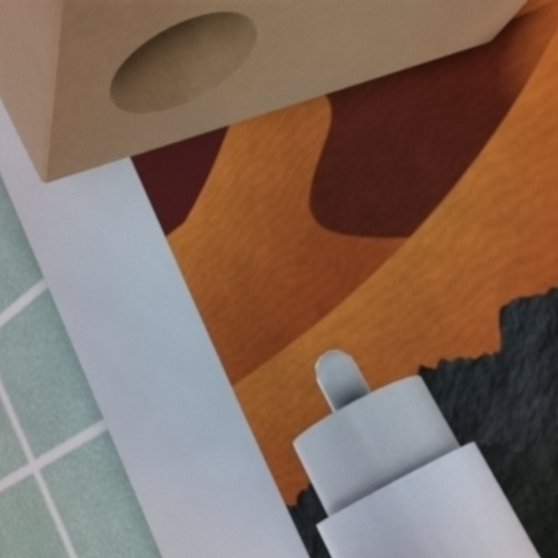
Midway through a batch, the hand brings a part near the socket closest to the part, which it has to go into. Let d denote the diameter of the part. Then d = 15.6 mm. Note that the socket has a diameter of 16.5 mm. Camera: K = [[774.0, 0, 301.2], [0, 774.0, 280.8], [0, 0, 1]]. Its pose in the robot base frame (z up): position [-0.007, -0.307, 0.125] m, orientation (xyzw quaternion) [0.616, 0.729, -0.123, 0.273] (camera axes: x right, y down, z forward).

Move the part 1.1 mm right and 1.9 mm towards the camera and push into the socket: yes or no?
No. That move goes the wrong way. Swing the part's rear end 9.1° away from the camera, pivoting on its leading end. Shift the part 1.1 mm right and 1.9 mm away from the camera. Then slide it straight in.

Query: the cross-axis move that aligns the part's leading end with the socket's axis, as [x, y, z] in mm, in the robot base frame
[0.1, -0.1, -2.1]
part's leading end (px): (326, 352)
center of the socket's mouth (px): (185, 65)
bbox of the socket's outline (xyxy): [109, 11, 257, 113]
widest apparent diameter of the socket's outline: 162 px
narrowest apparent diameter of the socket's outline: 75 px
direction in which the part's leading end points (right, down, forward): [-0.45, -0.84, 0.30]
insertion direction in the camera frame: [-0.47, -0.87, 0.15]
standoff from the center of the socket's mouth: 32.5 mm
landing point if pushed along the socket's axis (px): (171, 63)
